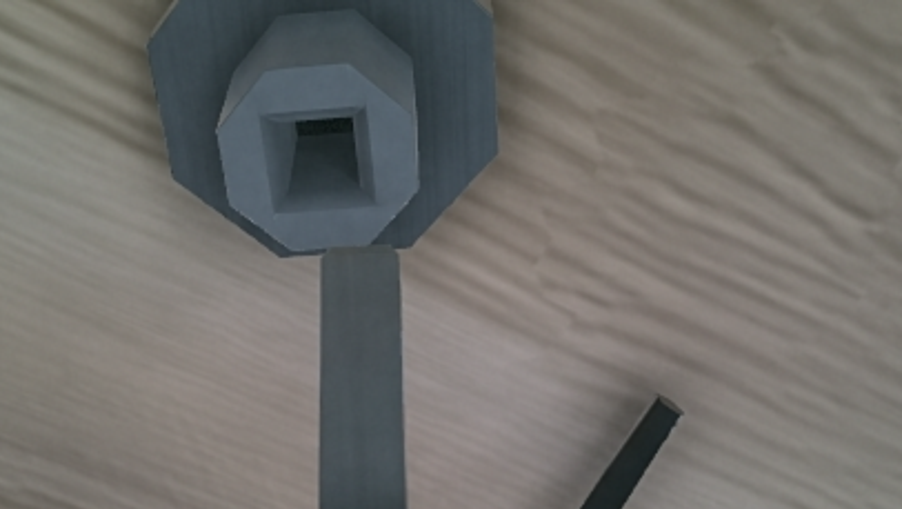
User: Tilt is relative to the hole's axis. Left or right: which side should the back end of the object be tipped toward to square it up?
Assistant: Left

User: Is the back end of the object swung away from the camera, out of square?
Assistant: Yes

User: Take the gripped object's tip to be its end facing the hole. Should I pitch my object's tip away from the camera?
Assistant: Yes.

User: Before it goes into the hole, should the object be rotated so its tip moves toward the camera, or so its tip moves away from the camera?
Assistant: It should be rotated so its tip moves away from the camera.

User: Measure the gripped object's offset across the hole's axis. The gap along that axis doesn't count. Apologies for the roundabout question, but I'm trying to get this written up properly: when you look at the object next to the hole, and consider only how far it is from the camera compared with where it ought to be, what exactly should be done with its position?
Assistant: Move it farther from the camera

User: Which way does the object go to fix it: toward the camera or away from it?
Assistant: Away from the camera, 5.7 mm.

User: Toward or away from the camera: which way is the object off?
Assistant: Toward the camera

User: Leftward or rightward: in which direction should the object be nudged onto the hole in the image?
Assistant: Leftward

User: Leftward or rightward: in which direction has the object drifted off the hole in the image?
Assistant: Rightward
